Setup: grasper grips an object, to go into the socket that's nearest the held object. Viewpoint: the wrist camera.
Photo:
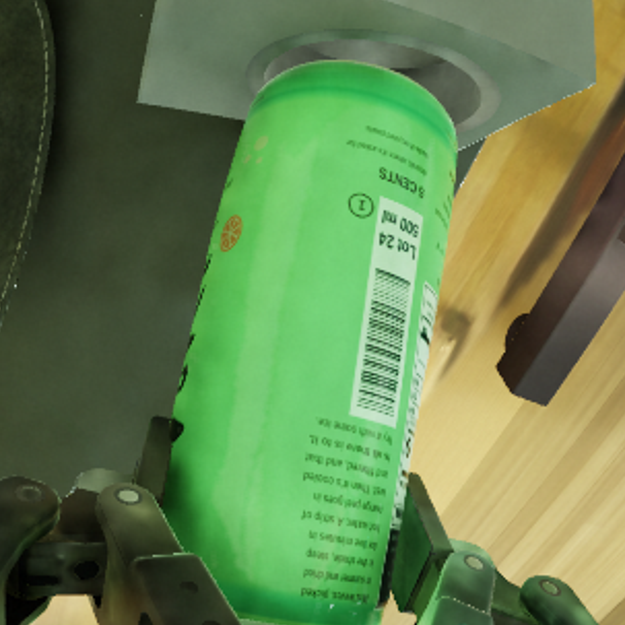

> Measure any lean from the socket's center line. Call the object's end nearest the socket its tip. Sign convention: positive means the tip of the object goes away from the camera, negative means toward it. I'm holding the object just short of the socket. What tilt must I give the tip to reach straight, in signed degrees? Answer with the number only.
-14

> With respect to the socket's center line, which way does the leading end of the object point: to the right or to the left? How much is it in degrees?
4 deg right

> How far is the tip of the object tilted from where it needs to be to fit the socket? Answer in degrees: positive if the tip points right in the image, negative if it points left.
+4°

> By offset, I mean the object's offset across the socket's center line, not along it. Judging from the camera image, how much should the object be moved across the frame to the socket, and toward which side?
4.4 mm toward the right

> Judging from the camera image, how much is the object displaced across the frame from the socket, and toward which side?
4.4 mm toward the left
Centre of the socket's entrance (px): (372, 93)
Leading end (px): (355, 118)
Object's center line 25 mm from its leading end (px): (342, 182)
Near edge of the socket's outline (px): (378, 40)
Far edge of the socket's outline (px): (366, 132)
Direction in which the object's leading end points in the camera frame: [0.18, -0.97, 0.19]
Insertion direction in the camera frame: [0.11, -0.99, -0.05]
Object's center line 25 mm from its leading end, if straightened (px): (347, 191)
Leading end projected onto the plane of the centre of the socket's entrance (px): (357, 95)
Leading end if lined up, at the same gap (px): (369, 117)
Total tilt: 14 deg
